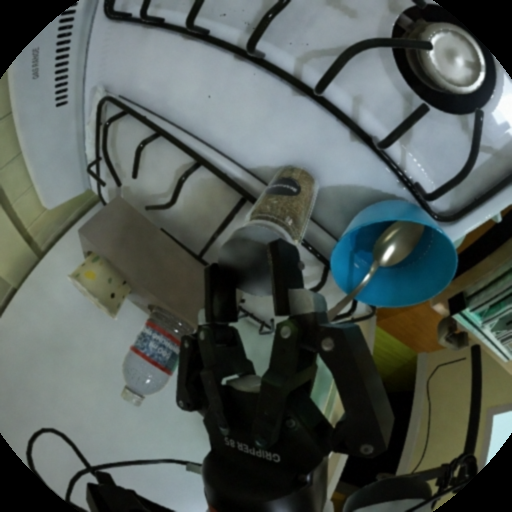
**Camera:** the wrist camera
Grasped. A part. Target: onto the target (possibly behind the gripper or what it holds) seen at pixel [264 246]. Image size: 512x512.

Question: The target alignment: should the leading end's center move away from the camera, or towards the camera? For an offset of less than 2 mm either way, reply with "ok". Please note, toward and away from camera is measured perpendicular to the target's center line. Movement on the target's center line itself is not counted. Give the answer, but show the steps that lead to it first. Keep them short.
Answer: Leading end at (258, 256), target at (264, 246)
Gap along the axis ≈ 9.1 mm
Pushed straight on, it lands at (263, 246)
Its miss has a component of 0.0 px towards the camera
Scale that way ≈ 0.99 px/mm
Offset = 0.0 / 0.99 = 0.0 mm
So: ok
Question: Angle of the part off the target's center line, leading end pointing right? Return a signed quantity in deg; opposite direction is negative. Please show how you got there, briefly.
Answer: Leading end at (258, 256)
10 mm back along its center line: (253, 266)
If it were straight, that would be at (252, 268)
The difference has a component of 0.0 px right
At about 1.67 px/mm, that's 0.0 / 1.67 = 0.0 mm
Its back end leans asin(0.0 / 10) = 0° that way
So: 0
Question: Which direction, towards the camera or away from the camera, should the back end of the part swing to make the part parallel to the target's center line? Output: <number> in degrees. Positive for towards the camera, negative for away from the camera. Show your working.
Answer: If it were straight, the part would be seen about 53° from end-on
It's seen about 43° from end-on
Its back end leans 53 - 43 = 10° towards the camera, so its leading end points away from the camera
So: -10
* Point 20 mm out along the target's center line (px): (252, 269)
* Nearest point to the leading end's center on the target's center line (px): (259, 256)
